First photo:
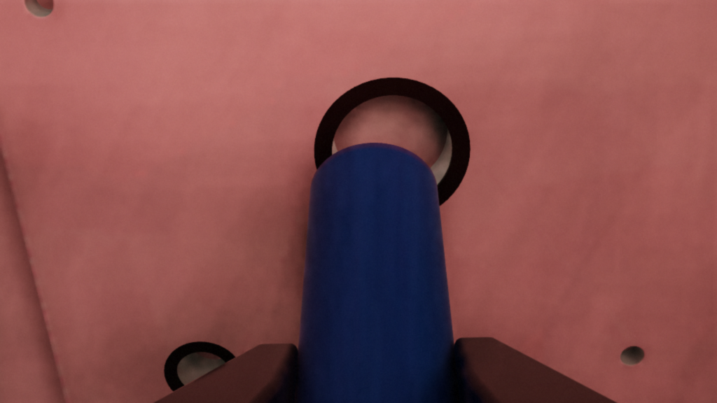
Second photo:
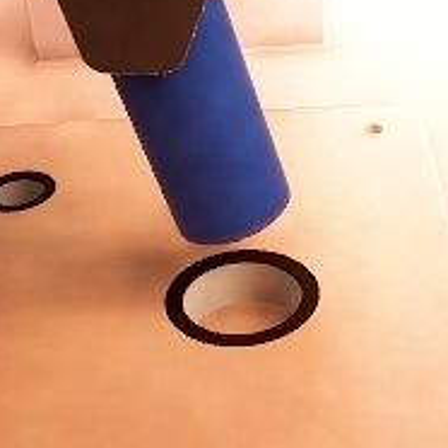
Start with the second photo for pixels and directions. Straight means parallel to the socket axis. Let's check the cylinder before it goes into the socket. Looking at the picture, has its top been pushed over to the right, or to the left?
Left
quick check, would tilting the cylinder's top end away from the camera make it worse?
yes
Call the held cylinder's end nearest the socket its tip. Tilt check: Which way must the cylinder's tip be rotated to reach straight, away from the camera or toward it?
The tip must be rotated 2° away from the camera.
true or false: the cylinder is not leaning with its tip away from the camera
true
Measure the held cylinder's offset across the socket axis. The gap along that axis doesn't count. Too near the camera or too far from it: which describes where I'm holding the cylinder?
Too far from it.
